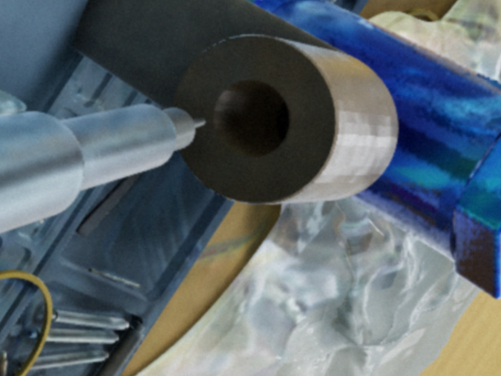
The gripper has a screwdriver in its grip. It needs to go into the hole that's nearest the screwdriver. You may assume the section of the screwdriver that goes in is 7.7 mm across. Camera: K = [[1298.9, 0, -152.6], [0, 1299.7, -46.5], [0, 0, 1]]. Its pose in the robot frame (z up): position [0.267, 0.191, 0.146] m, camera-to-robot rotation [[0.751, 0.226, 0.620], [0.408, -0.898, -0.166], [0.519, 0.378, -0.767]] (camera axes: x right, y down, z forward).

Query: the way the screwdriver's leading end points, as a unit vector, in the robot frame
[0.95, 0.10, -0.31]

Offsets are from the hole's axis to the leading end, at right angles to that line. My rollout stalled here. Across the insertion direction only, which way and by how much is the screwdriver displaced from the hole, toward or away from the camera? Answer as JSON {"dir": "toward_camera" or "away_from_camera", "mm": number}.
{"dir": "away_from_camera", "mm": 4}

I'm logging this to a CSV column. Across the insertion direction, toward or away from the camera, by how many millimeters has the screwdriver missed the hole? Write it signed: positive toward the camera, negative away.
-4

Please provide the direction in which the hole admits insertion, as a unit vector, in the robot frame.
[0.97, 0.00, -0.24]

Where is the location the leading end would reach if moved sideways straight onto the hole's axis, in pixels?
[230, 116]

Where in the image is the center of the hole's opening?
[250, 118]

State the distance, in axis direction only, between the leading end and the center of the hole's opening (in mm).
7 mm

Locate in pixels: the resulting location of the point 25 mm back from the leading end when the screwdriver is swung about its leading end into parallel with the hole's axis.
[118, 115]

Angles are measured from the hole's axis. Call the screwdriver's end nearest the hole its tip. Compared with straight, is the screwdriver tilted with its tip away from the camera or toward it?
It's tilted with its tip away from the camera.

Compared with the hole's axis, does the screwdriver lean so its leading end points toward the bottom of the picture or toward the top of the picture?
Up

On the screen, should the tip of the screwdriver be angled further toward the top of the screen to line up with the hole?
No

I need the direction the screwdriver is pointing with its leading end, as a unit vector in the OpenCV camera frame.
[0.59, 0.01, 0.81]

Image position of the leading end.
[201, 121]

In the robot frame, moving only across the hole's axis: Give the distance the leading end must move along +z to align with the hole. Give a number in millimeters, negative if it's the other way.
3

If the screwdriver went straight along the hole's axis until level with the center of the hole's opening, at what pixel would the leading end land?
[222, 123]

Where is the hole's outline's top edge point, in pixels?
[252, 79]

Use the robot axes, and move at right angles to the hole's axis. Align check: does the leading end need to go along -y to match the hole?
No
